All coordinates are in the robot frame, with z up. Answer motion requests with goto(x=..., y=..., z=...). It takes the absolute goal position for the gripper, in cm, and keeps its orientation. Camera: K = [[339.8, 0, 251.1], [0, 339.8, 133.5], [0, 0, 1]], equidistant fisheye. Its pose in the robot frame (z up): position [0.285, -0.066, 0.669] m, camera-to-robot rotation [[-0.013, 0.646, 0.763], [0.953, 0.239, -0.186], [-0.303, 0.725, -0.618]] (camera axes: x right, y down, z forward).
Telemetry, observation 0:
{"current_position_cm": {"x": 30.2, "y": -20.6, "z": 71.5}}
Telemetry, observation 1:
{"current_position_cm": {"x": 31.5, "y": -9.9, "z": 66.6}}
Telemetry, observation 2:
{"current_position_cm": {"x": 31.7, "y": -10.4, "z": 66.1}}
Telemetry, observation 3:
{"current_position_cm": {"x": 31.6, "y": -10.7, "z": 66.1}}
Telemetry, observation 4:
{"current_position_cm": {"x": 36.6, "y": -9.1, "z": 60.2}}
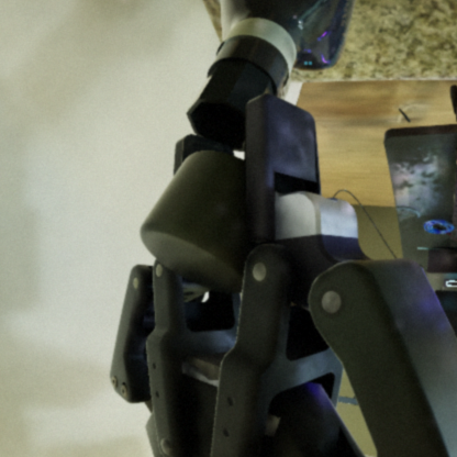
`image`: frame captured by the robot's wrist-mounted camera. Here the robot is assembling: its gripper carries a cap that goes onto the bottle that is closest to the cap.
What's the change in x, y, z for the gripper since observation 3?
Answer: {"x": 5.0, "y": 1.6, "z": -5.9}
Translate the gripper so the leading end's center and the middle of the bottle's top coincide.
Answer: goto(x=36.8, y=-10.3, z=57.8)
